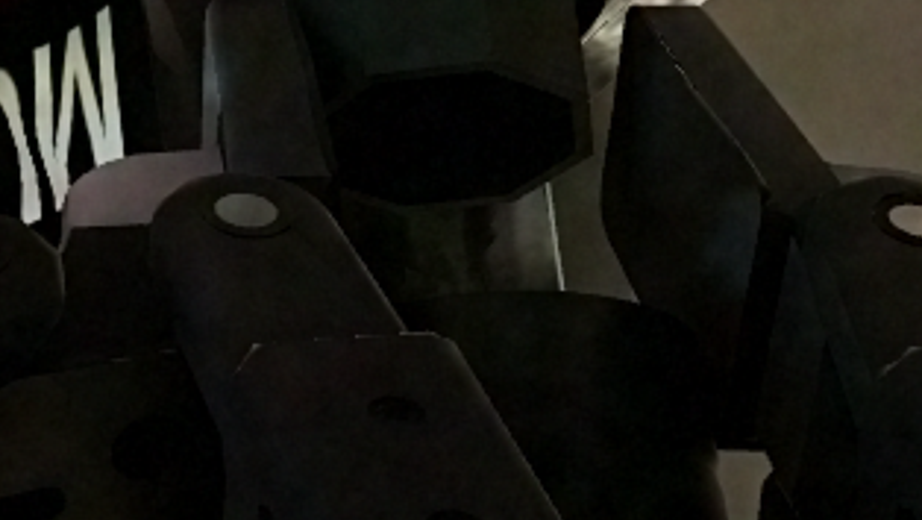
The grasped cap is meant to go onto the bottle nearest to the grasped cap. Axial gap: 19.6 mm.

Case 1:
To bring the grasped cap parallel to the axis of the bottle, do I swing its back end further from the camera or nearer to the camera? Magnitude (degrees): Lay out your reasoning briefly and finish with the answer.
If it were straight, the grasped cap would be seen about 67° from end-on
It's seen about 71° from end-on
Its back end leans 71 - 67 = 4° further from the camera, so its leading end points nearer to the camera
Final answer: nearer, 4°

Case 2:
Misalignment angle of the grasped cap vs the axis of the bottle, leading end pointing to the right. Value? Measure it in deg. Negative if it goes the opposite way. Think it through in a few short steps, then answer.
Leading end at [491, 362]
10 mm back along its center line: [504, 492]
If it were straight, that would be at [506, 489]
The difference has a component of 2.3 px to the left
At about 13.69 px/mm, that's 2.3 / 13.69 = 0.2 mm
Its back end leans asin(0.2 / 10) = 1° that way, so its leading end points to the right
Final answer: 1
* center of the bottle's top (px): [444, 141]
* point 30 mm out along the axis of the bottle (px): [482, 494]
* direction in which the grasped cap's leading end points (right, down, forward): [0.01, -0.87, 0.50]
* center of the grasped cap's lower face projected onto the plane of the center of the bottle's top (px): [466, 140]
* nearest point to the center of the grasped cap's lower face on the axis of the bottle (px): [468, 363]
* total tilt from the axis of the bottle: 4°
